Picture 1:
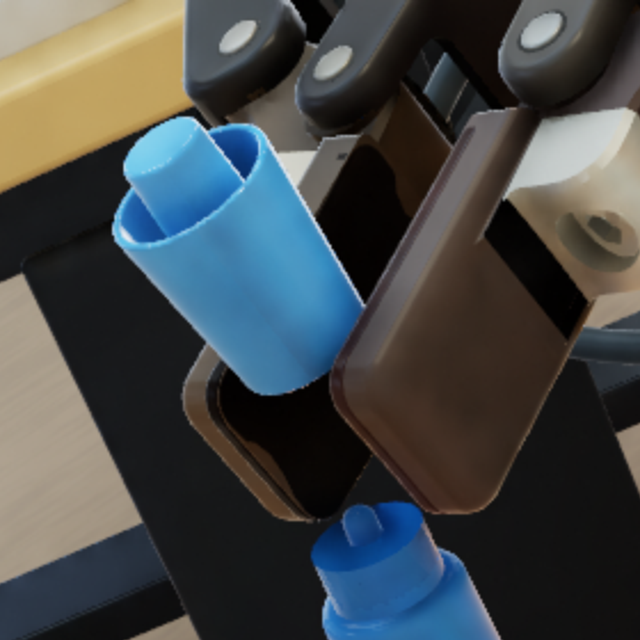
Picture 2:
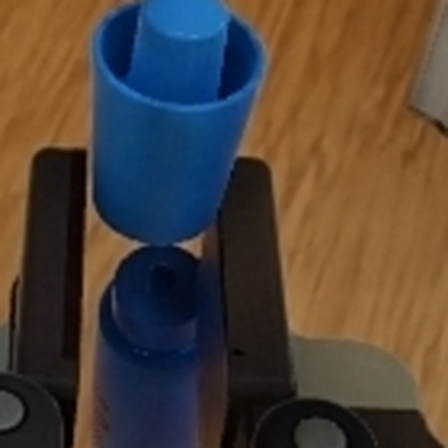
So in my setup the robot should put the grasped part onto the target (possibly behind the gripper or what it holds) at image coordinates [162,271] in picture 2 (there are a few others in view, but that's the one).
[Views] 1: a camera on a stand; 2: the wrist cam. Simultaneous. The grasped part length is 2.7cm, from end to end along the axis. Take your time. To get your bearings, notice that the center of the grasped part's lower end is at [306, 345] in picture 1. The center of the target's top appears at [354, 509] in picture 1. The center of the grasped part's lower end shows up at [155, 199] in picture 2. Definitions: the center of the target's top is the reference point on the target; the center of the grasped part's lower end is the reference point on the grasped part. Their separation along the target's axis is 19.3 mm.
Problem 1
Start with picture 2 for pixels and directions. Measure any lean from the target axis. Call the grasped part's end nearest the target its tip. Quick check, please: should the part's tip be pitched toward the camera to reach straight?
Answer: No

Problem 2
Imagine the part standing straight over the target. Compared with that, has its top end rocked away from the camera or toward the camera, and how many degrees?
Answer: Away from the camera, 11 degrees.

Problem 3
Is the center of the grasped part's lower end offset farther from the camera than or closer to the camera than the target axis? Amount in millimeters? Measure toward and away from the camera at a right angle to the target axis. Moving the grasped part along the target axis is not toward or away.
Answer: closer, 1.6 mm

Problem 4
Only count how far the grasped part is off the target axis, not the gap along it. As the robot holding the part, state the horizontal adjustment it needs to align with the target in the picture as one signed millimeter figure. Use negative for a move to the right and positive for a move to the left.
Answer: -1.7 mm

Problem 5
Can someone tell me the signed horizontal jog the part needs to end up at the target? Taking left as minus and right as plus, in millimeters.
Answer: +1.7 mm

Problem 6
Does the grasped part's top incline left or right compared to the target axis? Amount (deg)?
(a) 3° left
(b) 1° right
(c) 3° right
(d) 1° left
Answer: c

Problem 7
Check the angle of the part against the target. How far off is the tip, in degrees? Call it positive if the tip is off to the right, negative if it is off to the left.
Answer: -3°

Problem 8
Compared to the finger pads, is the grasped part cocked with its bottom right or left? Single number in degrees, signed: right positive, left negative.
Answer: 0
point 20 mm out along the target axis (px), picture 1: [282, 348]
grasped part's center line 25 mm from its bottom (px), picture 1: [172, 163]
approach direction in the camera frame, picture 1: [0.39, 0.81, 0.45]
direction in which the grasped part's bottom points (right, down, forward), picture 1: [0.54, 0.68, 0.50]
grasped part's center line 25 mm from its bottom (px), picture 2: [182, 27]
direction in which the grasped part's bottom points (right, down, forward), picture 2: [-0.07, 0.67, 0.73]
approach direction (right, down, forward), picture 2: [0.00, 0.52, 0.85]
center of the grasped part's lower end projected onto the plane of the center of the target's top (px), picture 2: [148, 281]
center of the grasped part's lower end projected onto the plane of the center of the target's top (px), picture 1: [375, 501]

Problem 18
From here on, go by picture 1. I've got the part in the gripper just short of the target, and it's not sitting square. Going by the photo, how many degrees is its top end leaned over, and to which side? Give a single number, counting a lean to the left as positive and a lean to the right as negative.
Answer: 11°

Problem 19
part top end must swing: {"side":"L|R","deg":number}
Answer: {"side":"R","deg":11}
